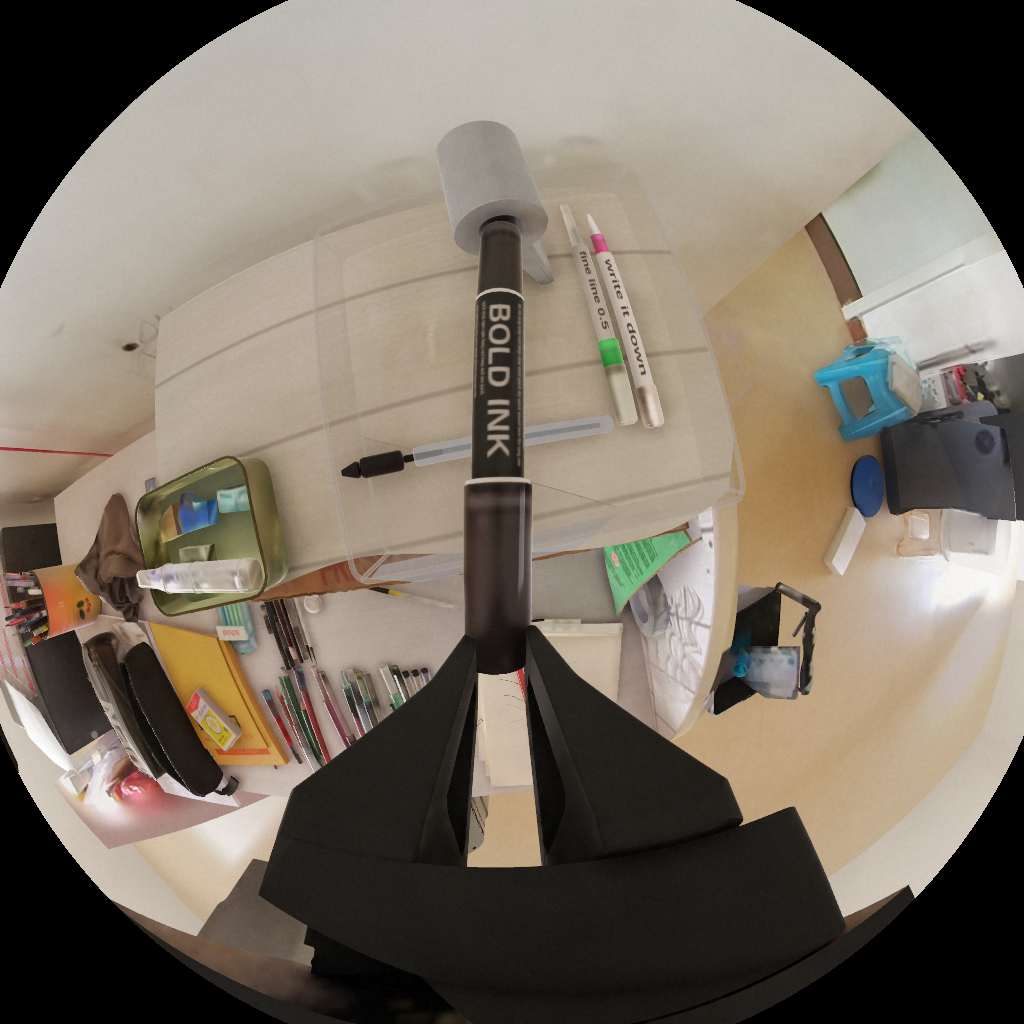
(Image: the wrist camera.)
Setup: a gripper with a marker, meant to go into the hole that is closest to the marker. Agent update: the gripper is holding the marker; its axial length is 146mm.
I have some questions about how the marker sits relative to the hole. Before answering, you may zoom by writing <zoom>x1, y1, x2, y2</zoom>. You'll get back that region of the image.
<zoom>470, 140, 700, 370</zoom>
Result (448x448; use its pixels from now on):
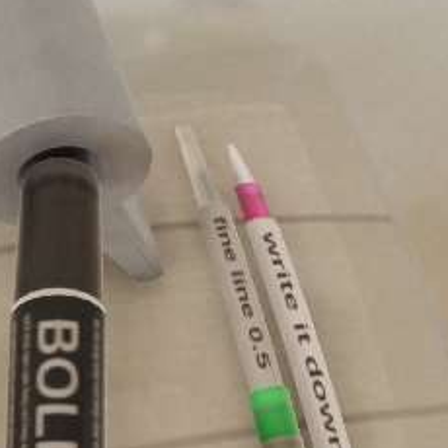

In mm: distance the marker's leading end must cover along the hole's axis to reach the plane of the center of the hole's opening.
4.6 mm

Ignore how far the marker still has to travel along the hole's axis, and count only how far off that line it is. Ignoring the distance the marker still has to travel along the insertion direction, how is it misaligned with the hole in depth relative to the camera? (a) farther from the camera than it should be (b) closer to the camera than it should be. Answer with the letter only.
b

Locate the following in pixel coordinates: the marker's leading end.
(62, 175)

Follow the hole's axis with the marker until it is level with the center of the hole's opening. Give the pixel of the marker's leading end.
(57, 158)

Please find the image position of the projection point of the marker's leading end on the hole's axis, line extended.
(66, 192)

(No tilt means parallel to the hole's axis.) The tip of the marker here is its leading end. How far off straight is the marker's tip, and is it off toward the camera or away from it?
5°, away from the camera

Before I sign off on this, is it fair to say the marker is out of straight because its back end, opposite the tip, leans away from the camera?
No

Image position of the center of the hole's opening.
(61, 175)

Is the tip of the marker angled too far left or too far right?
Too far right

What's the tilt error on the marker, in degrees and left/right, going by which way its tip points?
11° right

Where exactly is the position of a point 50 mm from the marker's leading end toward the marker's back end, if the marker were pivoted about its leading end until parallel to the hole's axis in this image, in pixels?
(124, 407)

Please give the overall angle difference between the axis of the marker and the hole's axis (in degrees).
13°
